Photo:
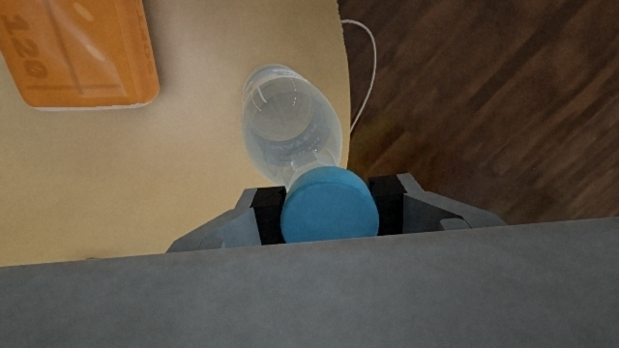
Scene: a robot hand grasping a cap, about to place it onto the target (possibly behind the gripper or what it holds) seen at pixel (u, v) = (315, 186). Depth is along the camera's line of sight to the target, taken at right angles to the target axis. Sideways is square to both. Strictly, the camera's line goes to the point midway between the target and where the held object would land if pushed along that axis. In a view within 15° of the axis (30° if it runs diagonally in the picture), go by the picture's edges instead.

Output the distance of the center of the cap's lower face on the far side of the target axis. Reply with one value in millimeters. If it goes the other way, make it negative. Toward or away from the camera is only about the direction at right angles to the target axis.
-4.7
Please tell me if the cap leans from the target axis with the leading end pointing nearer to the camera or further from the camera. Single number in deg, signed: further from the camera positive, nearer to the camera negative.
+13
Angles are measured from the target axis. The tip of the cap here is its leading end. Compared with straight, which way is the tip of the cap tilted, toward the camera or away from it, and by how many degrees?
Away from the camera, 13°
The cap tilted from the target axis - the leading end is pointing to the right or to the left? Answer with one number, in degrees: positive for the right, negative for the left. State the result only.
+9
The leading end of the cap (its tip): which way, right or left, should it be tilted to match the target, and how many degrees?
Left, 9°
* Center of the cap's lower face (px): (328, 206)
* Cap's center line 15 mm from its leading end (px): (329, 226)
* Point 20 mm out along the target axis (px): (327, 211)
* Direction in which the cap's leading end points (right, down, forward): [0.04, -0.31, 0.95]
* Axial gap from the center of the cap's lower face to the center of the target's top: 23.7 mm
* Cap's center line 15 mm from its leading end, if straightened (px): (340, 231)
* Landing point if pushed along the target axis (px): (314, 177)
